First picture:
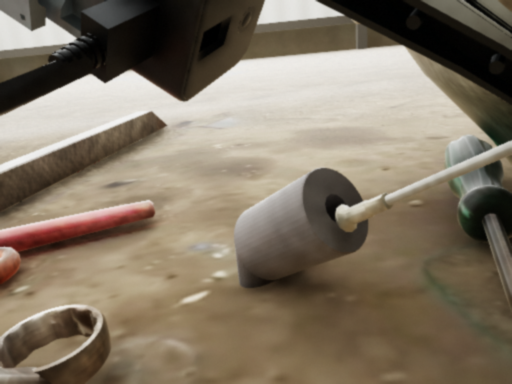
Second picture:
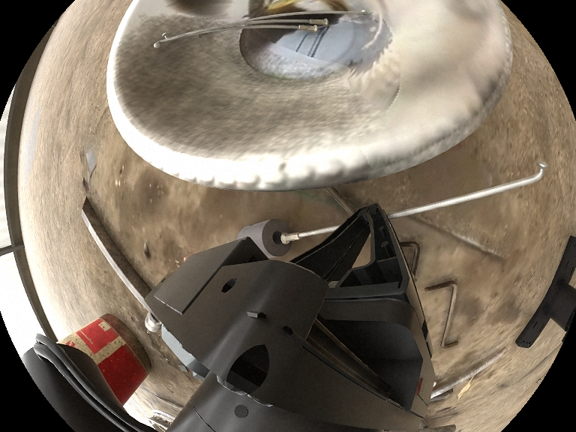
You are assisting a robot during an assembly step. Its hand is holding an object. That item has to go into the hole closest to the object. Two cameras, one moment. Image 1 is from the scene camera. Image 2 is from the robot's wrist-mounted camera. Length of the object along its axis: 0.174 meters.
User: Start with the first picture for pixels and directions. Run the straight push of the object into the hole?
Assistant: Not yet. Shift the object 4.0 mm toward the top of the picture and 2.3 mm further from the camera. Then push it straight in.
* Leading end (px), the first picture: (342, 220)
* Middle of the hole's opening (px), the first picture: (337, 208)
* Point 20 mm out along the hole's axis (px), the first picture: (384, 186)
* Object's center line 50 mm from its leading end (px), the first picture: (494, 154)
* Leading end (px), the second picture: (283, 238)
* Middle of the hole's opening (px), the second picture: (277, 237)
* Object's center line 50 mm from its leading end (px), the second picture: (335, 228)
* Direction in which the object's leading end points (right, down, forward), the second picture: [-0.65, 0.20, 0.73]
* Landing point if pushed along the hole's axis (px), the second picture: (282, 238)
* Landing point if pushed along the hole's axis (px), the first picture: (338, 221)
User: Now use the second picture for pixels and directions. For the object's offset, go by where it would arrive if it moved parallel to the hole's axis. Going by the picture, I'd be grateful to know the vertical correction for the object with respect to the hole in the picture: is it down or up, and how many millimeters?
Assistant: Up, 1.5 mm
